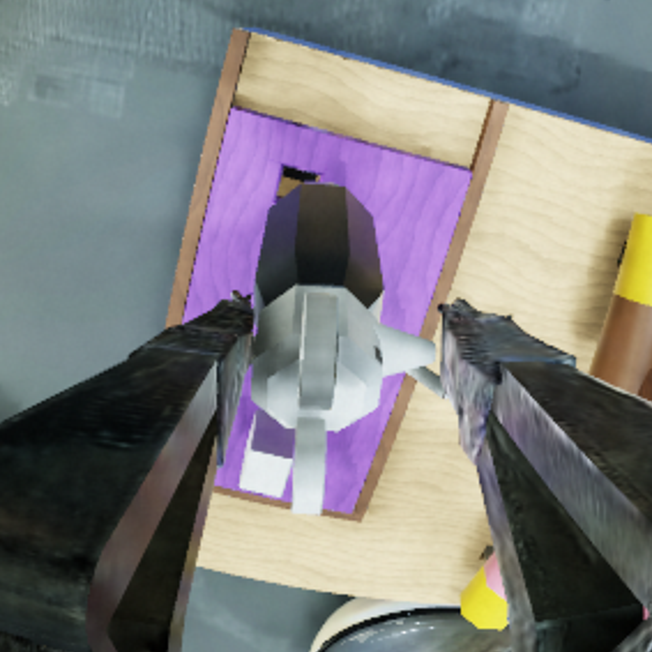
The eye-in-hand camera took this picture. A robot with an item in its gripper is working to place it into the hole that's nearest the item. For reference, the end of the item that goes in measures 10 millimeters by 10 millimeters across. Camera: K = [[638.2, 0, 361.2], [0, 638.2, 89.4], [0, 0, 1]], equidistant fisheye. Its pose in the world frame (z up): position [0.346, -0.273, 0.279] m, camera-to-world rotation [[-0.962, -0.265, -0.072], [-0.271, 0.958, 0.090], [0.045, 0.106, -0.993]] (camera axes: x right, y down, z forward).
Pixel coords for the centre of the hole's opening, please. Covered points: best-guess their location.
(297, 188)

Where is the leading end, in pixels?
(320, 193)

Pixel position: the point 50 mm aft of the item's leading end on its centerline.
(318, 285)

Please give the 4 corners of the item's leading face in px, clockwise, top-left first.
(307, 179), (336, 181), (333, 207), (305, 205)

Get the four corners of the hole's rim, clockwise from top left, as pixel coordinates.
(282, 164), (321, 175), (311, 212), (273, 202)

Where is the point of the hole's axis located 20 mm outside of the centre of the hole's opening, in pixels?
(293, 208)

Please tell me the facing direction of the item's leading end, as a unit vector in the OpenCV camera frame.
[-0.05, -0.25, 0.97]

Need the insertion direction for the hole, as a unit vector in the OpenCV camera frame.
[-0.04, -0.11, 0.99]

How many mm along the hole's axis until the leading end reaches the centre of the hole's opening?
Hard to tell from this far: probably 0 to 12 mm. A closer look would help.

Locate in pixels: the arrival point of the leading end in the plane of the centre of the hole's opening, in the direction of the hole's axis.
(320, 190)

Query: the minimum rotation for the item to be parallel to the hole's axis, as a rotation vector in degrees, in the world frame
[8, 2, 0]

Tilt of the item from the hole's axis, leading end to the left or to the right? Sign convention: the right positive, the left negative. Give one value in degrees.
-1

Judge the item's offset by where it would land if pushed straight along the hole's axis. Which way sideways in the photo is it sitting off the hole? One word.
right

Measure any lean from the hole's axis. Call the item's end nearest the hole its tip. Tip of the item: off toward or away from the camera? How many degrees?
Toward, 8°

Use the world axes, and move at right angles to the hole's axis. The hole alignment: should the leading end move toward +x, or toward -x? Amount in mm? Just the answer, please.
+x, 7 mm

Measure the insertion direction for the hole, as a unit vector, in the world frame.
[0.00, 0.00, -1.00]

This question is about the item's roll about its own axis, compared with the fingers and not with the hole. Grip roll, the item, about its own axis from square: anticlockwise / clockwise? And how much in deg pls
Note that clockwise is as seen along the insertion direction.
clockwise, 1 deg

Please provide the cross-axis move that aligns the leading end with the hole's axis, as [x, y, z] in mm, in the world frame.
[6.7, 1.5, 0.0]
